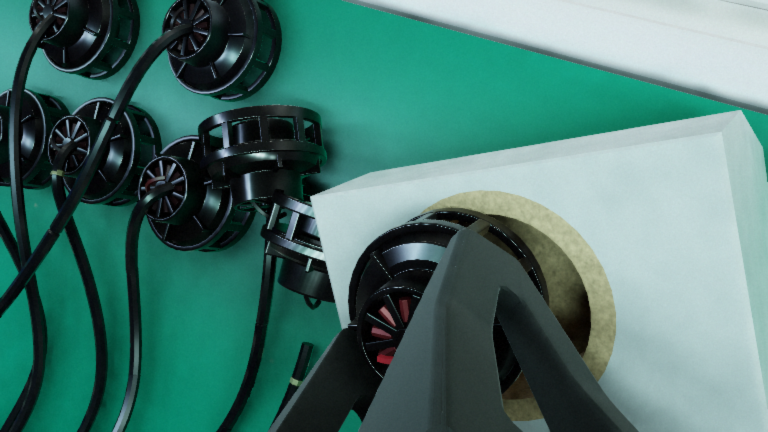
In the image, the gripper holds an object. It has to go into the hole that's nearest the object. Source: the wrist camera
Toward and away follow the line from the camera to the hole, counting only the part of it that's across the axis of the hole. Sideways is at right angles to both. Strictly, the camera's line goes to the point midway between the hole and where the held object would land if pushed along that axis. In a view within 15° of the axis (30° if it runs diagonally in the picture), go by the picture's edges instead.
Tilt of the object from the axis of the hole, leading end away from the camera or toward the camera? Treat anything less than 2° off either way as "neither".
neither

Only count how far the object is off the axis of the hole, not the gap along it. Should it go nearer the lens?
Yes

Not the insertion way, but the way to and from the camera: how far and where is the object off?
3.6 mm too far from the camera
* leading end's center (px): (461, 295)
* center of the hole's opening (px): (494, 308)
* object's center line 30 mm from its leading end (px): (396, 349)
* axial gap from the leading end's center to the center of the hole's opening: 0.7 mm
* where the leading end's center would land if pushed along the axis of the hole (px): (462, 294)
